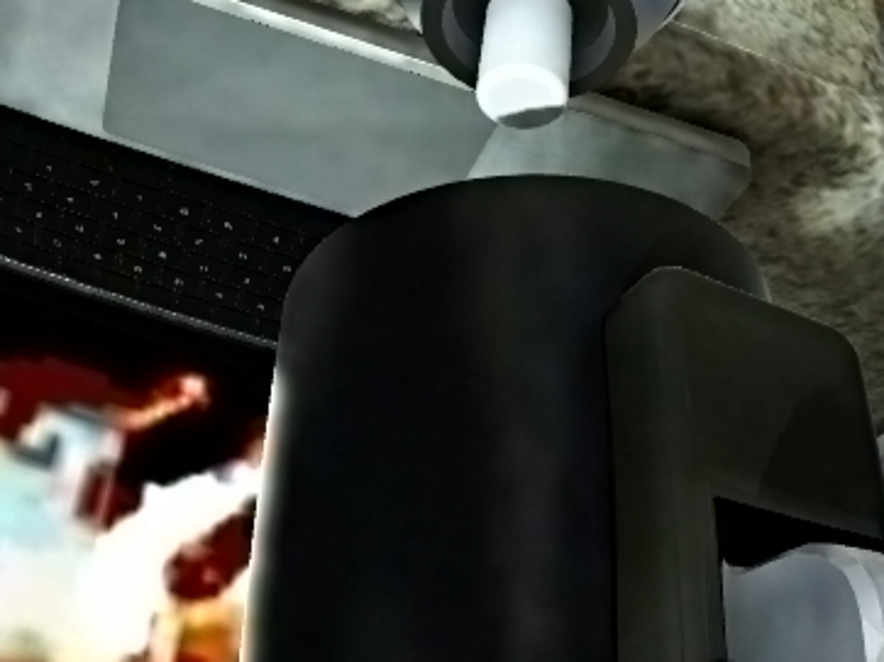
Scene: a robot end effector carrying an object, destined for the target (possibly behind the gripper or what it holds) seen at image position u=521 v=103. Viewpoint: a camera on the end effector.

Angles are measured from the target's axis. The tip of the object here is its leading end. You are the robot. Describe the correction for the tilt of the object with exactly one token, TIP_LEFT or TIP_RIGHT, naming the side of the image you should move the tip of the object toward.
TIP_RIGHT
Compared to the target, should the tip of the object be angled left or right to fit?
Right.
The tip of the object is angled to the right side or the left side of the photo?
It is angled to the left side.
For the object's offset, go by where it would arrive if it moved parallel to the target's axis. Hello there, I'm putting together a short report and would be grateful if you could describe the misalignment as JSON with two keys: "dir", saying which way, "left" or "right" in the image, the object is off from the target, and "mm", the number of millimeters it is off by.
{"dir": "right", "mm": 3.0}
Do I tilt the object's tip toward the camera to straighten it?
Yes.
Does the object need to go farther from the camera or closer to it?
Farther from the camera, by 3.4 mm.
